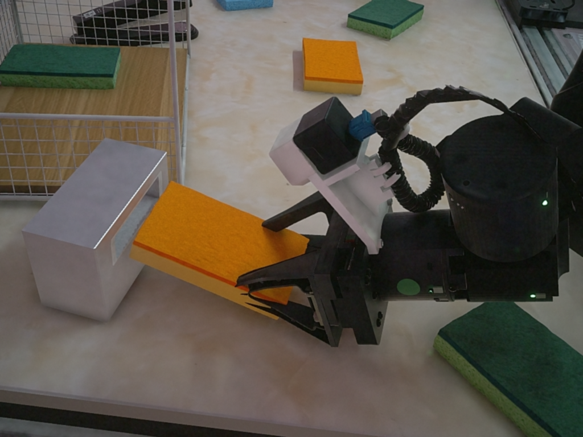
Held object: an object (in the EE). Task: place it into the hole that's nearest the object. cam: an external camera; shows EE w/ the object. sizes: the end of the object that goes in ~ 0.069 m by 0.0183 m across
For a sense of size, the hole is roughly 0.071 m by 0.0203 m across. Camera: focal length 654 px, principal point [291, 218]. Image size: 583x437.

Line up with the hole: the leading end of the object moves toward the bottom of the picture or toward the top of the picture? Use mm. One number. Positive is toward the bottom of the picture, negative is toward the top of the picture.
1
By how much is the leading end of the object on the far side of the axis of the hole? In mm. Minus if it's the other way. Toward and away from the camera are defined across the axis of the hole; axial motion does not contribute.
5
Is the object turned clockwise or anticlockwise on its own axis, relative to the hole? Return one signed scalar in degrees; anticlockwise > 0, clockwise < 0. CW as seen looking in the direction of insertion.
1
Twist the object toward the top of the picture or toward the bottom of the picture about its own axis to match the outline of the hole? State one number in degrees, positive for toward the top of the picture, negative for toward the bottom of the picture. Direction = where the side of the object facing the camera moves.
1
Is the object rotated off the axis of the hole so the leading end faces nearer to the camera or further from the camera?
nearer
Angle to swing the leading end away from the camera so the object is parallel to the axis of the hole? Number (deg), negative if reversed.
11
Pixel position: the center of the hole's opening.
[138, 215]
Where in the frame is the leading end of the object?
[150, 217]
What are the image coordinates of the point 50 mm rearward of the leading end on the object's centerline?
[214, 244]
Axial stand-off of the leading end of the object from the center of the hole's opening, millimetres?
7 mm
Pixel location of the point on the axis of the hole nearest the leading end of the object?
[147, 217]
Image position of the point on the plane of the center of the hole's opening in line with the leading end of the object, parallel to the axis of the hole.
[141, 215]
